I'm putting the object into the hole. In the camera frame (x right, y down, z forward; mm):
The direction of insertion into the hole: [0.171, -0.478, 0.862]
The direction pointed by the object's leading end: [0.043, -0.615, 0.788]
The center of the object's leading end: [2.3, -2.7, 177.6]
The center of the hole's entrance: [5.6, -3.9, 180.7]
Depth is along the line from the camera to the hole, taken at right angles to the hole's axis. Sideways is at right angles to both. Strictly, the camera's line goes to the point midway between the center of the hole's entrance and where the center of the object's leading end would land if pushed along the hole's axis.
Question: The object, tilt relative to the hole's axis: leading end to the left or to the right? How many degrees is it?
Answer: left, 9.4 deg
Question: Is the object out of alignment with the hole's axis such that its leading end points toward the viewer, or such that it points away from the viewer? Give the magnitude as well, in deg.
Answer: toward, 6.8 deg
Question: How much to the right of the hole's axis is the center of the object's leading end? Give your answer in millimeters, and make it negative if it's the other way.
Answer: -2.7
